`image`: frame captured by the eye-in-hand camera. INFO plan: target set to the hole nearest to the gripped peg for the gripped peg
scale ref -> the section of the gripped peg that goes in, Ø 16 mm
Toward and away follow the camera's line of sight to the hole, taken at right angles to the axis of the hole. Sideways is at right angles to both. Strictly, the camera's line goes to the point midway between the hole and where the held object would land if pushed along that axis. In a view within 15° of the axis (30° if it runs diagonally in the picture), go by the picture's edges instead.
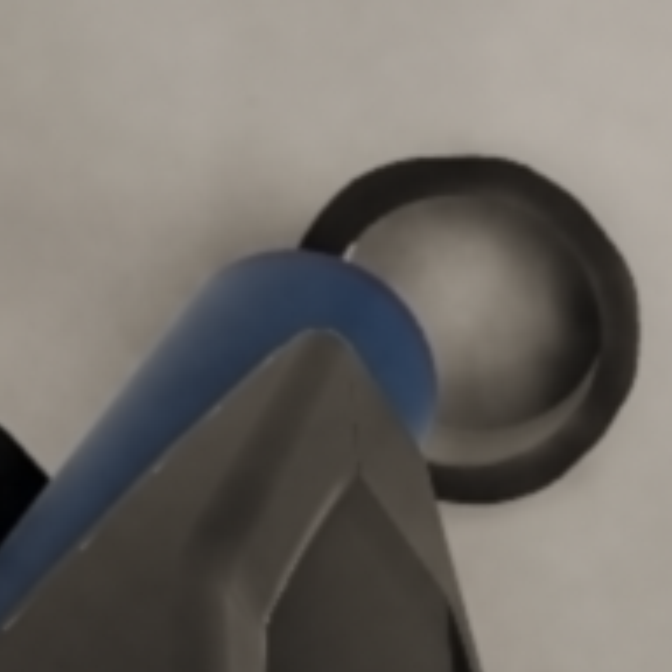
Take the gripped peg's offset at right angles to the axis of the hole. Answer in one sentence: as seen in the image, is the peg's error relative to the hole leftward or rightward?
Its error is leftward.

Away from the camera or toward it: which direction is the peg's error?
Away from the camera.

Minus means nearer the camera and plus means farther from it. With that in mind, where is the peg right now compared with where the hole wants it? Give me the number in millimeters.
+4.6 mm

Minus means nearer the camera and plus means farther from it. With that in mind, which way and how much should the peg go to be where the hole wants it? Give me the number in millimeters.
-4.6 mm

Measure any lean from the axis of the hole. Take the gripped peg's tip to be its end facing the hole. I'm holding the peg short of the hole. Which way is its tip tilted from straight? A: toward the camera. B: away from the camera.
A
